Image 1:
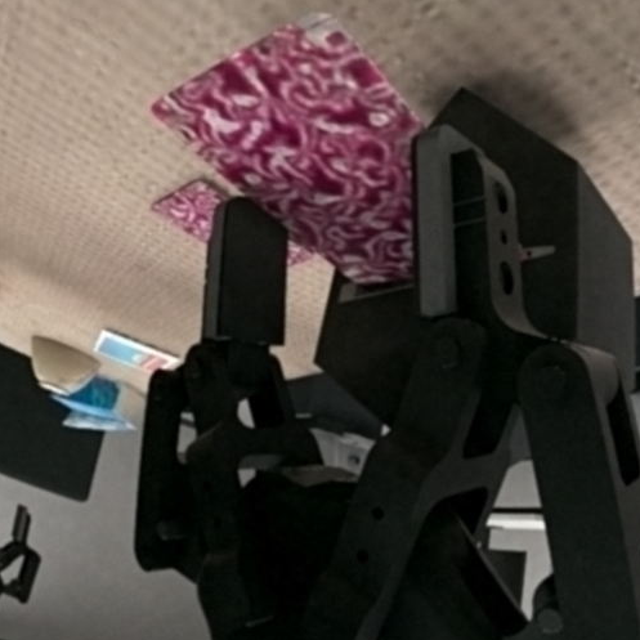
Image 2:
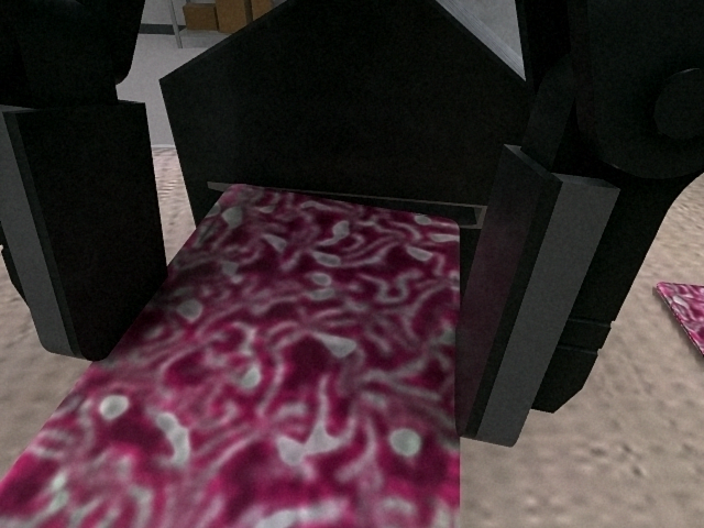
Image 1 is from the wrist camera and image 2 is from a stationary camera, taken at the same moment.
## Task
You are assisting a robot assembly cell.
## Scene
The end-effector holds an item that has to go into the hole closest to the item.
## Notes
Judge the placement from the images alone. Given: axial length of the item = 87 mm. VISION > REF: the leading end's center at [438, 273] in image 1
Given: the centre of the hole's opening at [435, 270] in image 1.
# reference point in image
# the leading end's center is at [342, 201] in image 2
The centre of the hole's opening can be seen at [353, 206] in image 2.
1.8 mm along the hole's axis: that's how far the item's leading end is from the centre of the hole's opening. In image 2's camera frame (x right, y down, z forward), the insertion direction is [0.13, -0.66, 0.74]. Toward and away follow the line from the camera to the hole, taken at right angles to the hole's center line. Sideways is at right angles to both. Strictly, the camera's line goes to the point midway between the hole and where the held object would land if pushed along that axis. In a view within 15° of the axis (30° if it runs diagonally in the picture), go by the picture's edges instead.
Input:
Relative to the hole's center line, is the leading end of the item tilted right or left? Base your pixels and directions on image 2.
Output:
right
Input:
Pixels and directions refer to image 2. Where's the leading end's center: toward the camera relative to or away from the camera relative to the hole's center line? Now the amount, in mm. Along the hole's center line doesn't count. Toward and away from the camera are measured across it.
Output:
toward, 2.0 mm
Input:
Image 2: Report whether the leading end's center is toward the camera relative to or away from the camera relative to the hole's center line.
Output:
toward
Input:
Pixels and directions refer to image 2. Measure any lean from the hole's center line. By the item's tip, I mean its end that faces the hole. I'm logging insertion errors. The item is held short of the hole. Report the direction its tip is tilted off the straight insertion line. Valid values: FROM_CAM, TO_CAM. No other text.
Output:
TO_CAM
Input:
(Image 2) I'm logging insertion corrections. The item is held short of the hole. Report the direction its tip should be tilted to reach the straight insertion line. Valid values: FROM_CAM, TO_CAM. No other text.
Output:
FROM_CAM
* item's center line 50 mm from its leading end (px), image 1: [330, 170]
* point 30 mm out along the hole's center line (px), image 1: [370, 220]
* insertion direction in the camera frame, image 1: [0.60, 0.49, 0.63]
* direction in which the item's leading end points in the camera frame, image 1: [0.54, 0.55, 0.64]
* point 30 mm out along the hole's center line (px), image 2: [334, 288]
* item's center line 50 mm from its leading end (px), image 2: [276, 377]
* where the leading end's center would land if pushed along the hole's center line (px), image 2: [343, 197]
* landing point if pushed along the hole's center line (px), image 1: [441, 275]
